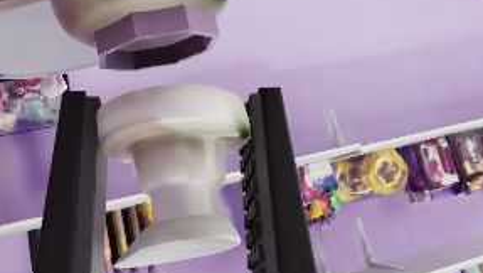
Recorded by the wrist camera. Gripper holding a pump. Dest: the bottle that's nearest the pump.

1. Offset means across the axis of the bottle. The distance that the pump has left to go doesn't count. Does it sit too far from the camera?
Yes.
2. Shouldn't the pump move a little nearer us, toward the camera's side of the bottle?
Yes
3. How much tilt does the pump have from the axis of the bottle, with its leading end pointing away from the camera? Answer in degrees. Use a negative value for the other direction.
10
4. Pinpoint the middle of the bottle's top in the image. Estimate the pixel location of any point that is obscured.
[158, 53]
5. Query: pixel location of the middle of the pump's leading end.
[171, 110]
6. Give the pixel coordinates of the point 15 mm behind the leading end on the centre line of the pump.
[176, 182]
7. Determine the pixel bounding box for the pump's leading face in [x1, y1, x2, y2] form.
[96, 82, 243, 133]
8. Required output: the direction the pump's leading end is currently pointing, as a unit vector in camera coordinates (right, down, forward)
[-0.09, -0.89, 0.45]
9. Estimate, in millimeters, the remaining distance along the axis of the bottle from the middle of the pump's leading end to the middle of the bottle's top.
11 mm
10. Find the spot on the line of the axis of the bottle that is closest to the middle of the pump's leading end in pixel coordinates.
[169, 105]
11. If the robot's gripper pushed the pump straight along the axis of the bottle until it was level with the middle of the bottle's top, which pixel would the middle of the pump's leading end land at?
[160, 60]
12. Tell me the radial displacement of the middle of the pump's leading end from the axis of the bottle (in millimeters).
6 mm
